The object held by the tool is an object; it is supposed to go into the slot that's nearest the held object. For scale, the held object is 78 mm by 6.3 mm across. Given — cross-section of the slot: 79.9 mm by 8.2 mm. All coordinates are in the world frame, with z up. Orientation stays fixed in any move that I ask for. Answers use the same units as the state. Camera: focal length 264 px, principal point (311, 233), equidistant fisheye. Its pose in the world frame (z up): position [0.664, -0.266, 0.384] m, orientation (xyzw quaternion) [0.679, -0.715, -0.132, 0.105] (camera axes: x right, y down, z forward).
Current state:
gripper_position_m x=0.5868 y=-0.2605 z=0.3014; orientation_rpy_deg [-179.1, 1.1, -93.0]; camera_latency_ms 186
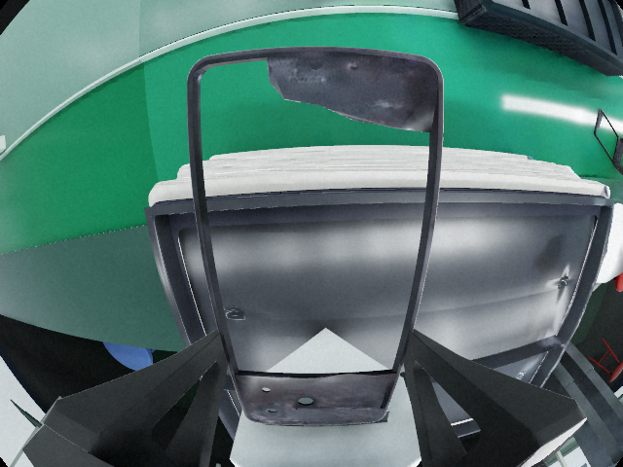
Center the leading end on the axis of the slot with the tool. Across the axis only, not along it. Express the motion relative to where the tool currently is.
x=0.0000 y=-0.0063 z=-0.0068

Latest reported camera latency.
186 ms
